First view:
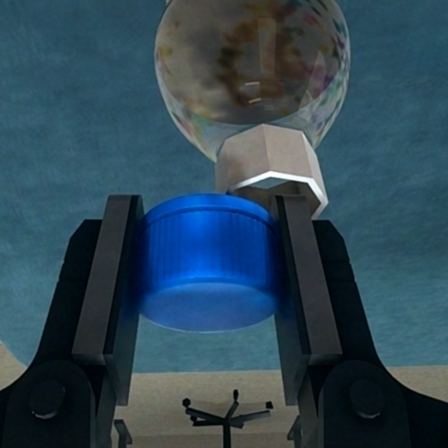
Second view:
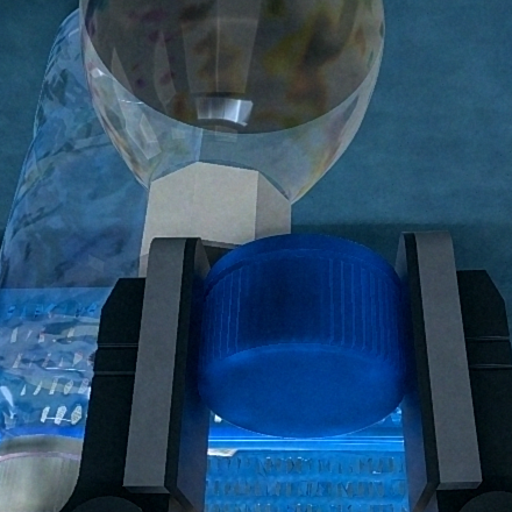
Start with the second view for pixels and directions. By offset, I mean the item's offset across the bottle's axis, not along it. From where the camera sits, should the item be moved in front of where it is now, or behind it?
behind
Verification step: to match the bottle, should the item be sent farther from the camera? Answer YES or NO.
YES
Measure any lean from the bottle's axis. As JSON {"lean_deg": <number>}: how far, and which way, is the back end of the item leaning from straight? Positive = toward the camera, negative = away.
{"lean_deg": 4}
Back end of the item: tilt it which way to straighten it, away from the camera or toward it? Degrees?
Away from the camera, 4°
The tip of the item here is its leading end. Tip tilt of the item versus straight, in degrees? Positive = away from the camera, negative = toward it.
+4°
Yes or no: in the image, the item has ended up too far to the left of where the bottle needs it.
No
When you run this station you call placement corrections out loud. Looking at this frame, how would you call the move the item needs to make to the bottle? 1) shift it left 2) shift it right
1
